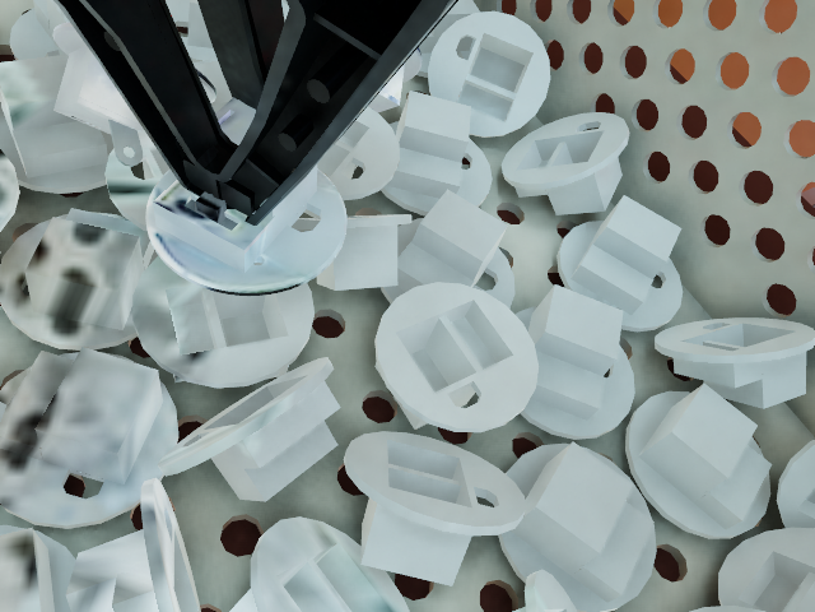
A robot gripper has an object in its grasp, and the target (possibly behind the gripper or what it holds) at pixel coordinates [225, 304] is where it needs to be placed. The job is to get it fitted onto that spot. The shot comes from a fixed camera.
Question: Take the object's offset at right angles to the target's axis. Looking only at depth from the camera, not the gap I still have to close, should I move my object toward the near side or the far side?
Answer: Toward the near side.
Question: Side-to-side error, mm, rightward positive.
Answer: 2.8 mm
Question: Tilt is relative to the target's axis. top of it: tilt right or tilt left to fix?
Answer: right
